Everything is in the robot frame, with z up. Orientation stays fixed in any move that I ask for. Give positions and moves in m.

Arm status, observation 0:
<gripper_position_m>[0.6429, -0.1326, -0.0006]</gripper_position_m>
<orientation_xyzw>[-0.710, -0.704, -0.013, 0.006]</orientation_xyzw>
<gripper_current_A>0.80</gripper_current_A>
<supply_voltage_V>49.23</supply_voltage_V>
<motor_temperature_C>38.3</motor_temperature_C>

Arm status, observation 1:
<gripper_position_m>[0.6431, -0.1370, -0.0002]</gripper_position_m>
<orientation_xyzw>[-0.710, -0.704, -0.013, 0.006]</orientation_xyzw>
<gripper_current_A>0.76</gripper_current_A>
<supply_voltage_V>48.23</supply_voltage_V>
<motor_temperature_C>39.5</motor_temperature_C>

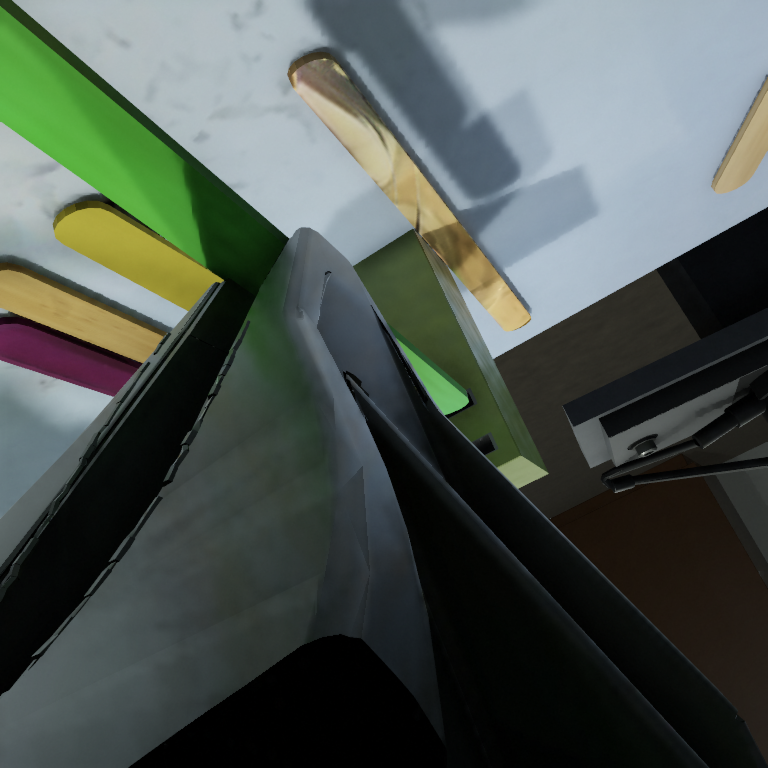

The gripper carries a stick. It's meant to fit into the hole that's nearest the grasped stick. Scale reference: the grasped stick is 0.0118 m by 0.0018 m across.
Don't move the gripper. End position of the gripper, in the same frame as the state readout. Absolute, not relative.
[0.6431, -0.1370, -0.0002]
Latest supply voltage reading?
48.23 V
